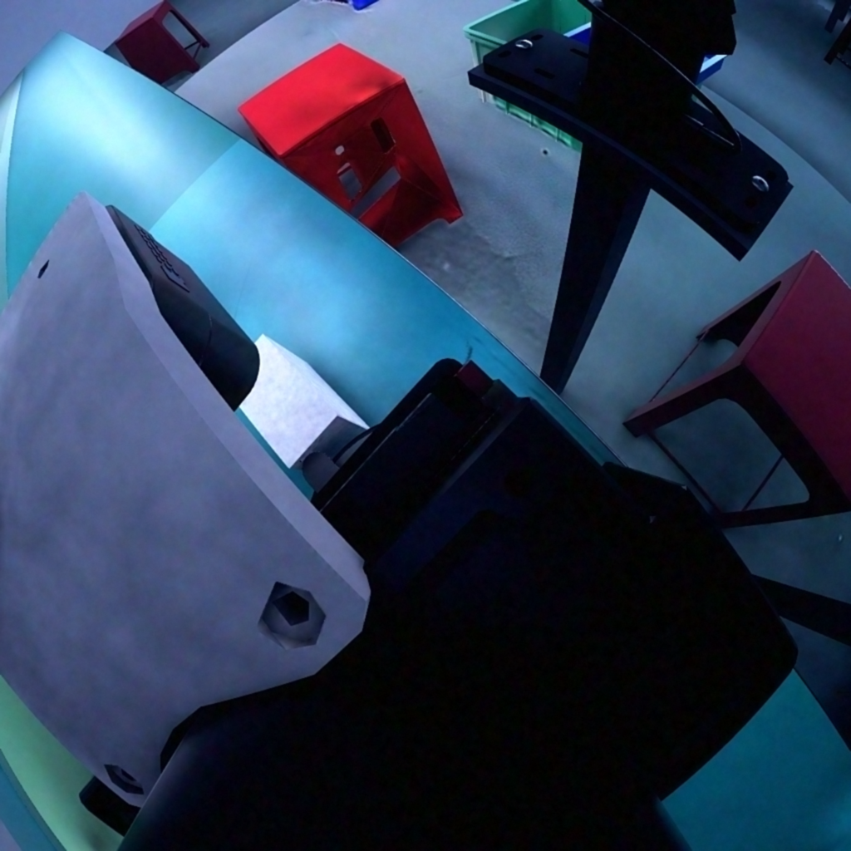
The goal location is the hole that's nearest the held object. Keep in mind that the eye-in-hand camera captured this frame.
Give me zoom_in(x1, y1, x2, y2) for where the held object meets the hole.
zoom_in(260, 400, 360, 500)
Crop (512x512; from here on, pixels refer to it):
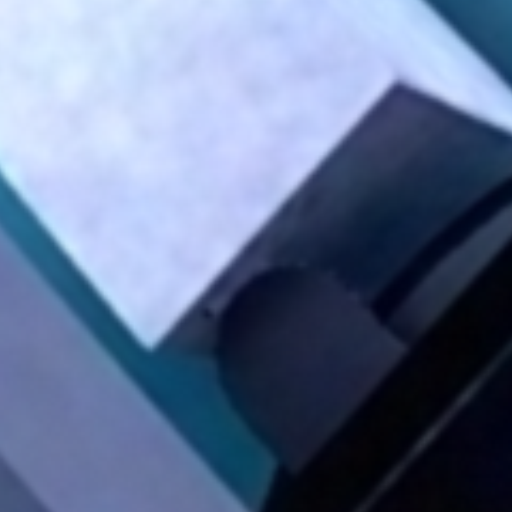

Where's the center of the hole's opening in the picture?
[266, 251]

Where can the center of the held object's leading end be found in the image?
[243, 290]

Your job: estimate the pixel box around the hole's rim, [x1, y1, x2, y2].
[201, 183, 333, 317]

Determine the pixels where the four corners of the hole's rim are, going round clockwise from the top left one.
[320, 183], [333, 187], [215, 317], [201, 315]

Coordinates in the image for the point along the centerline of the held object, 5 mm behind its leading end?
[283, 337]

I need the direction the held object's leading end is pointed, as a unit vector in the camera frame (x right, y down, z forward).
[-0.69, -0.64, 0.33]

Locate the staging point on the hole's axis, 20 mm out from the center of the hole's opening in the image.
[444, 447]

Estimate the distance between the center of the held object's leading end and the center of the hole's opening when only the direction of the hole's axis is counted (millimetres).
0.6 mm

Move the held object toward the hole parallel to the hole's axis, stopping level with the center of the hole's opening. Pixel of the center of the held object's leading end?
[238, 285]

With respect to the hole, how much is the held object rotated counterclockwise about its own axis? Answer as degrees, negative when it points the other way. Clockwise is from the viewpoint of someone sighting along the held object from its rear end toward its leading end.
-3

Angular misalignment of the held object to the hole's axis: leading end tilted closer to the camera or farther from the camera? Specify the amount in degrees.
farther, 5°

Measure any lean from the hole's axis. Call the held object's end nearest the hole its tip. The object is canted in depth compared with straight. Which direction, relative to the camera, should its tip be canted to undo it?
Toward the camera

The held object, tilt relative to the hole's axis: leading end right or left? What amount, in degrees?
0°

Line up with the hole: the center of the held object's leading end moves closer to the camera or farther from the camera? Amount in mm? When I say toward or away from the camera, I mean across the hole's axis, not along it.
closer, 1.1 mm
